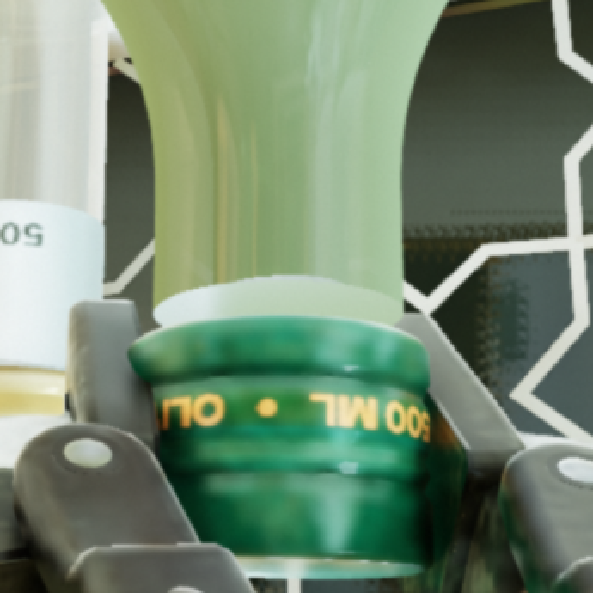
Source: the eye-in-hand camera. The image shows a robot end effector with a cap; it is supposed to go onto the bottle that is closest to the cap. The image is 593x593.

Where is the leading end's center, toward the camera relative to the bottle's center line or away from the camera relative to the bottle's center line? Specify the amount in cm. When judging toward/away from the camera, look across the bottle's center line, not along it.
0.4 cm away

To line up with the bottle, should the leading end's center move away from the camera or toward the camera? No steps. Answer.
Toward

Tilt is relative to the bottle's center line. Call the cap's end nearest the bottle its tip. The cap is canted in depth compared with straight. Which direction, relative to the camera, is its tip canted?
Toward the camera

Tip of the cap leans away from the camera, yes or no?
No
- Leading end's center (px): (274, 346)
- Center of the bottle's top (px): (276, 315)
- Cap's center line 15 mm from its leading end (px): (275, 489)
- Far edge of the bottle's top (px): (276, 345)
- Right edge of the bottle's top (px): (405, 314)
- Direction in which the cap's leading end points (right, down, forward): [0.04, -0.98, 0.21]
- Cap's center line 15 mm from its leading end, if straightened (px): (275, 488)
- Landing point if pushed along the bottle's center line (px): (274, 325)
